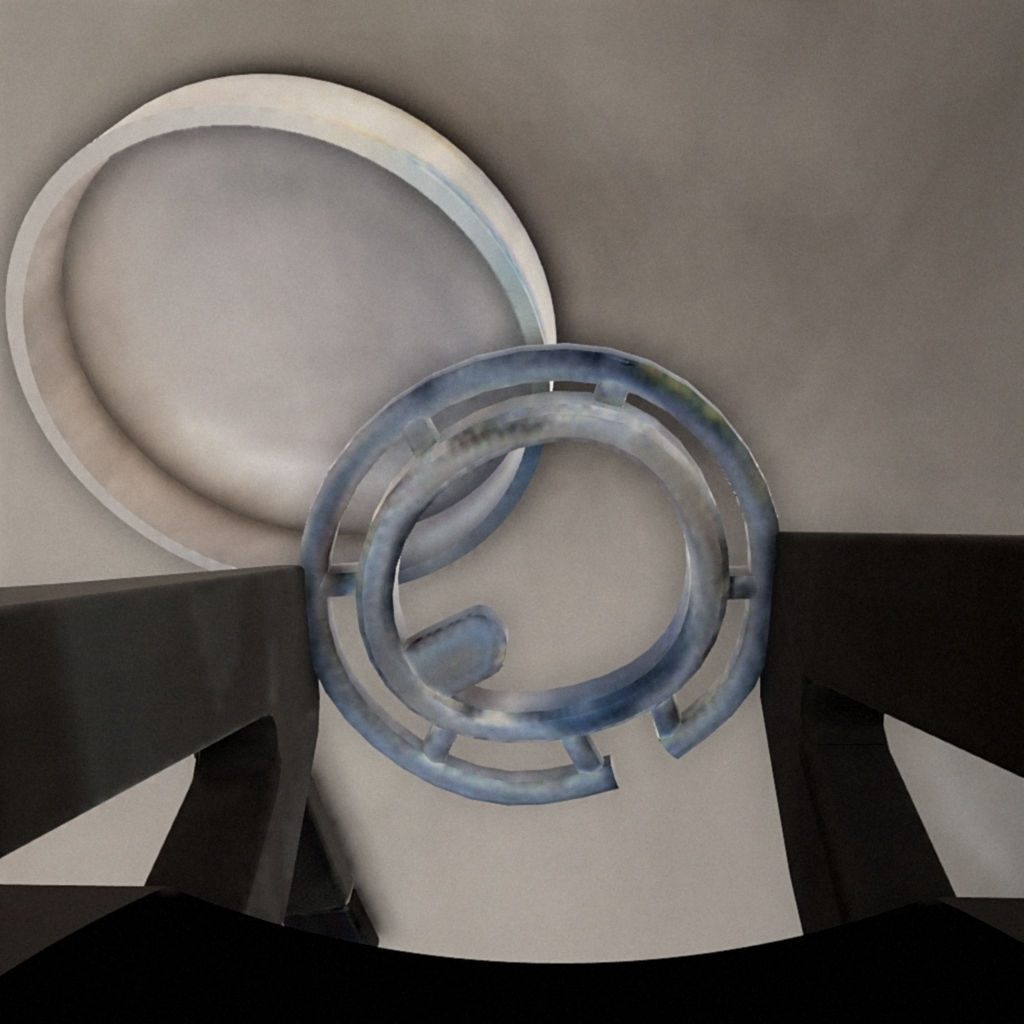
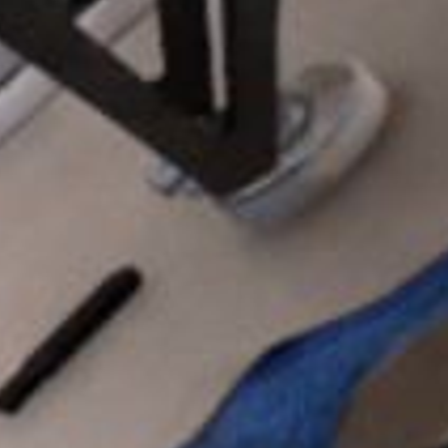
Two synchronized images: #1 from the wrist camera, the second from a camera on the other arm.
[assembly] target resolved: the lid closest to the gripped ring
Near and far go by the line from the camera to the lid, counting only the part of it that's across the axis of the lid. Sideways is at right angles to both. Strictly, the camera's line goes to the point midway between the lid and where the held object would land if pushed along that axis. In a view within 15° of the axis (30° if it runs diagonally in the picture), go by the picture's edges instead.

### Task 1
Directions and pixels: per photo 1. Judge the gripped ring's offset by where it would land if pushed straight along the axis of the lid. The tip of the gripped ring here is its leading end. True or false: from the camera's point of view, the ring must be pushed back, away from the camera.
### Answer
False
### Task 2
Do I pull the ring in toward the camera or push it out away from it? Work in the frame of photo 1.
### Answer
Pull it in toward the camera, 1.1 mm.
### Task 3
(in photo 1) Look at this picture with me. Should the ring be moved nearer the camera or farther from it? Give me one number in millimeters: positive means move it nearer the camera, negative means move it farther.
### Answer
+1.1 mm
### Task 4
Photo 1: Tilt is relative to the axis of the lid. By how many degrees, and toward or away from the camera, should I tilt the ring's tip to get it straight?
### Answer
14.9 degrees, toward the camera.
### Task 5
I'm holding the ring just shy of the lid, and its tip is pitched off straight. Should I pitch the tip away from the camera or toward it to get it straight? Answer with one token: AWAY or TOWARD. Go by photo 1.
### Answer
TOWARD
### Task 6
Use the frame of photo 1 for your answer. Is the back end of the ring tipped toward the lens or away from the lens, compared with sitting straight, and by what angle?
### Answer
Toward the lens, 14.9°
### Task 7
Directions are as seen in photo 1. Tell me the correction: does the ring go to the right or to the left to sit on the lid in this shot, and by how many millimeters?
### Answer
To the left, 26.6 millimeters
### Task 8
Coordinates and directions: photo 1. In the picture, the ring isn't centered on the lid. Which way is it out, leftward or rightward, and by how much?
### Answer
Rightward, 26.6 mm
